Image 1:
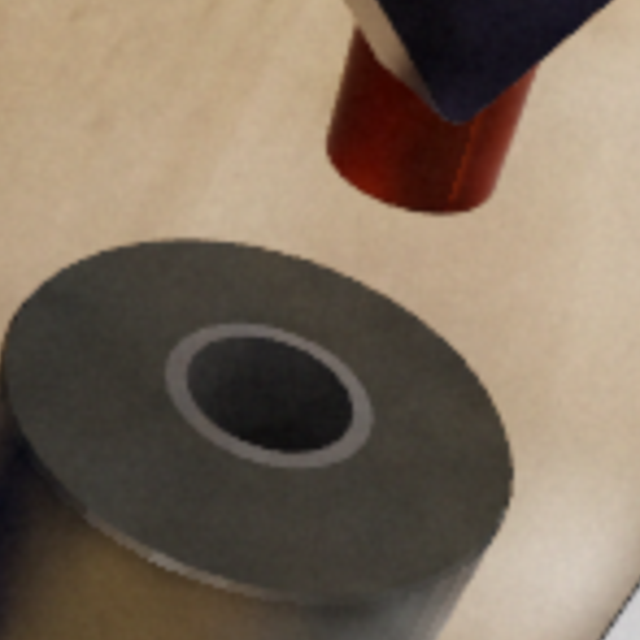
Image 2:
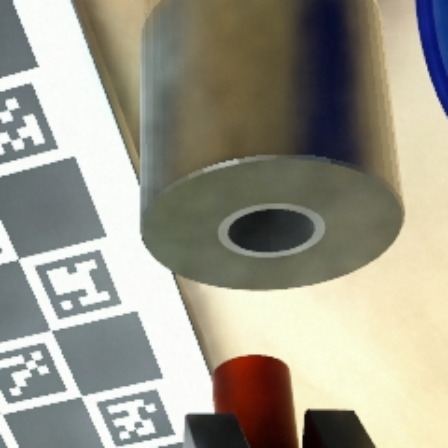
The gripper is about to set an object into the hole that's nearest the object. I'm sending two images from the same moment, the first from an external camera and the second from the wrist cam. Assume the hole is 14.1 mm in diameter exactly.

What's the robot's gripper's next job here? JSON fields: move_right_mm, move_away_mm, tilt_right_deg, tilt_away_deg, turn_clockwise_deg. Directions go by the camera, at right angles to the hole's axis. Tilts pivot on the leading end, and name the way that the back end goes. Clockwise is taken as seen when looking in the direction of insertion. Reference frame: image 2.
{"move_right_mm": 4.5, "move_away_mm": -0.1, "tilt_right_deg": -2, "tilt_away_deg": 4, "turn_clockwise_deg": 0}
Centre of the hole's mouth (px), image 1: [271, 391]
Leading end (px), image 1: [408, 169]
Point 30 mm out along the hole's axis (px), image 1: [390, 69]
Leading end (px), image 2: [250, 371]
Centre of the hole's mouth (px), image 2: [271, 231]
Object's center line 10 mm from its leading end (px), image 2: [256, 430]
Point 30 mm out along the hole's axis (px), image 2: [281, 402]
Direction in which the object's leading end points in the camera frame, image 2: [-0.03, -0.86, 0.50]
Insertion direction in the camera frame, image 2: [0.00, -0.90, 0.44]
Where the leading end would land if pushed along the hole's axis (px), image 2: [243, 233]
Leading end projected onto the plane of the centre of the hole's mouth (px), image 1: [306, 426]

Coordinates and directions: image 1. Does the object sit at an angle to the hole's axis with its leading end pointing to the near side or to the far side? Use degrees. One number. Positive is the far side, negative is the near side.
2
